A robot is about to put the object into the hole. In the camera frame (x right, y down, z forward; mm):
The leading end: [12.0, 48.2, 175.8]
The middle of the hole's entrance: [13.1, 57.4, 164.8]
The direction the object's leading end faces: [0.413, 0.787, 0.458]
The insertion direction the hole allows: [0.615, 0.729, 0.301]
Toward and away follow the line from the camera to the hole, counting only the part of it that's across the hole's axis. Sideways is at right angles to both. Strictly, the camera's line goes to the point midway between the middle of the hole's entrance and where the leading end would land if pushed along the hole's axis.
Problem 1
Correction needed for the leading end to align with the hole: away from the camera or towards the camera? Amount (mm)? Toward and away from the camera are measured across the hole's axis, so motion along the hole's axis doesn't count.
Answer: 11.8 mm towards
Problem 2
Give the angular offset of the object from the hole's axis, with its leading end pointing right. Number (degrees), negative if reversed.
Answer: -9
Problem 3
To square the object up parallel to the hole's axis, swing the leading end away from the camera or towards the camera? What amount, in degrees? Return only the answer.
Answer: 12° towards
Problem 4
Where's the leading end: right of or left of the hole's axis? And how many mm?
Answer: 7.2 mm right
